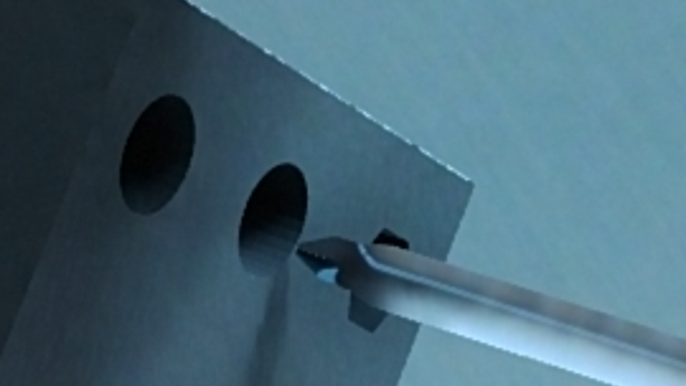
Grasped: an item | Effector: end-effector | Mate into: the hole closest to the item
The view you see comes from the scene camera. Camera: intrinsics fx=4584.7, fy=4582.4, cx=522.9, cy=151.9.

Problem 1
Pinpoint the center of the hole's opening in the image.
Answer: (273, 220)
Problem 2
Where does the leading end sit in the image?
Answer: (299, 249)
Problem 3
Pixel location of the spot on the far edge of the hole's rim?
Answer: (302, 230)
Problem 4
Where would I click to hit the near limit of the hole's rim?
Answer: (243, 210)
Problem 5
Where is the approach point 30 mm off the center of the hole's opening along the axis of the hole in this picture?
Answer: (608, 332)
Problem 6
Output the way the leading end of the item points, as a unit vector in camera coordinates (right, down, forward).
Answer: [-0.84, -0.25, 0.48]
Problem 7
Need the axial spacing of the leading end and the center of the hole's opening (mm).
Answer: 1.2
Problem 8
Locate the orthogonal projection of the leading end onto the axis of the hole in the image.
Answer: (286, 225)
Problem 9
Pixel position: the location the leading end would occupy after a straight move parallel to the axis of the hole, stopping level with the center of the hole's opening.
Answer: (286, 245)
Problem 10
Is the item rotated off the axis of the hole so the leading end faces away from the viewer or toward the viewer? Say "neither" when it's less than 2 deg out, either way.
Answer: neither
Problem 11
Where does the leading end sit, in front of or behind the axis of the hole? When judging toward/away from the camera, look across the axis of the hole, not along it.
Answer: Behind
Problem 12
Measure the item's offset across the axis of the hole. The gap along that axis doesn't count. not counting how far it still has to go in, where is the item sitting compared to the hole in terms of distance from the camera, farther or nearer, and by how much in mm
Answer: farther, 3.0 mm
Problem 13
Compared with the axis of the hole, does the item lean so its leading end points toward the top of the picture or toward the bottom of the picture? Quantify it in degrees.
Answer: 1 deg down
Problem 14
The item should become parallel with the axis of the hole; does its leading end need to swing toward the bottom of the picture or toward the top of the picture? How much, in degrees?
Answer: 1 deg up
